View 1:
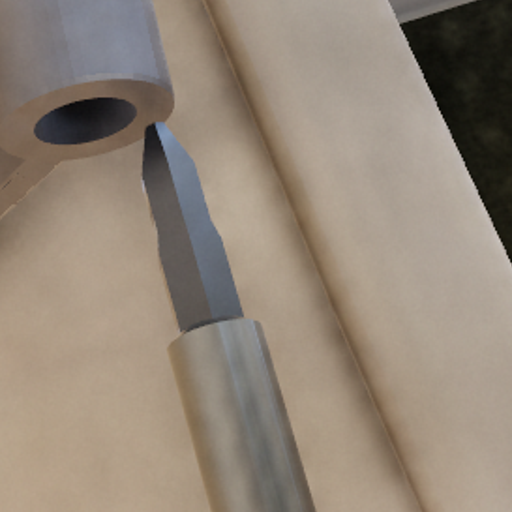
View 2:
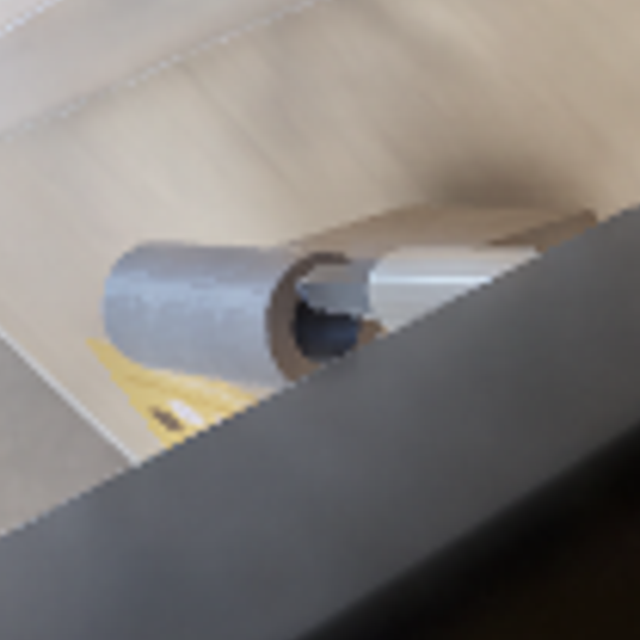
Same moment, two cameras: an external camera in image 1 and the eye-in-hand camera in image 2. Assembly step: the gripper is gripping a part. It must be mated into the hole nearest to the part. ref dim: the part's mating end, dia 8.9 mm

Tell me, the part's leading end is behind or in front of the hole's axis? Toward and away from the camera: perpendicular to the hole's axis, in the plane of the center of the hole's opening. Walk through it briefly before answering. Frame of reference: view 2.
View 2: leading end at [303, 287], hole at [326, 324]
View 1: leading end at [154, 126], hole at [85, 121]
Let g be the gap along the axis, d the offset away from view 2's camera, and s the offset downward in view 2
s ≈ -4.1 mm
In view 2 it looks -3.1 mm out along the axis: 0.54 g + 0.84 d + 0.01 s = -3.1
In view 1 it looks 1.9 mm out along the axis: 0.91 g + 0.24 d - 0.33 s = 1.9
Solving: g = 1.9 mm, d = -4.9 mm
Answer: In front
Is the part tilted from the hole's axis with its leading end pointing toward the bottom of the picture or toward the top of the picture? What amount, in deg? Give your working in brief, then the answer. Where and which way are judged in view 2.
Leading end at [303, 287]
30 mm back along its center line: [445, 292]
If it were straight, that would be at [454, 299]
The difference has a component of 6.5 px toward the top of the picture
At about 9.51 px/mm, that's 6.5 / 9.51 = 0.7 mm
Its rear end leans asin(0.7 / 30) = 1° that way, so its leading end points toward the bottom of the picture
Answer: Down, 1 degree
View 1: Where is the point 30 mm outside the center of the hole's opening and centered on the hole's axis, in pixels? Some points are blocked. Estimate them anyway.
[149, 422]
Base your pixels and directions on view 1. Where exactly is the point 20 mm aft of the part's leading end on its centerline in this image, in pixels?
[209, 321]
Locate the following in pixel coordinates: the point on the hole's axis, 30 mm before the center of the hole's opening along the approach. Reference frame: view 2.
[476, 340]
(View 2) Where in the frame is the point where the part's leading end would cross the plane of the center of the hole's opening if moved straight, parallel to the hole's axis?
[295, 286]
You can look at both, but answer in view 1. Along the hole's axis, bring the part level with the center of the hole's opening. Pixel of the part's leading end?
[150, 109]
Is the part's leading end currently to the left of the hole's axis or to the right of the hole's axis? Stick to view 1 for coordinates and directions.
Right
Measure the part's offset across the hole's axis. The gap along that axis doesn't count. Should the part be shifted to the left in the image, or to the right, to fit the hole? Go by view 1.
It should be shifted to the left.
